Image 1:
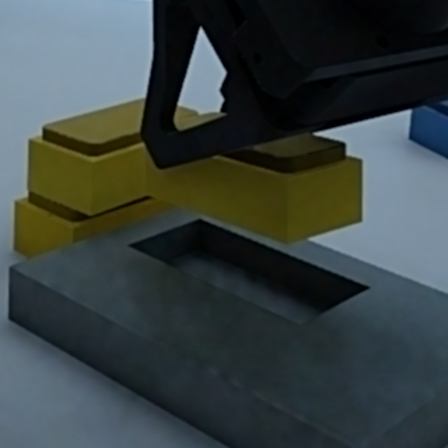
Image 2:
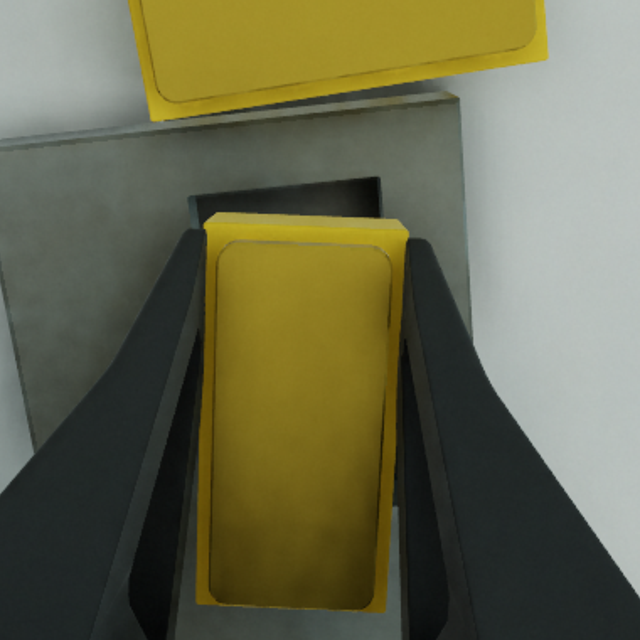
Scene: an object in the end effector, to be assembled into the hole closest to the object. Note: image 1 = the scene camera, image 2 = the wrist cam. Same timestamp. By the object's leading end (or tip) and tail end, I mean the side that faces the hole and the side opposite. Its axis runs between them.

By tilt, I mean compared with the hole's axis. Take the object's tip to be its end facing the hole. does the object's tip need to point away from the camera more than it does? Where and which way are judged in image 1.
yes
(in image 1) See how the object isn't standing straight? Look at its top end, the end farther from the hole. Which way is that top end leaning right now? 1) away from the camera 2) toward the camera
1
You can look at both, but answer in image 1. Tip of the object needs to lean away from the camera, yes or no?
Yes
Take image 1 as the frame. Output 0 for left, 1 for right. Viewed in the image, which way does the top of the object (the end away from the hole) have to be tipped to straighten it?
1
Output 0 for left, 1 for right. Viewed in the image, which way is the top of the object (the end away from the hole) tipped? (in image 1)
0
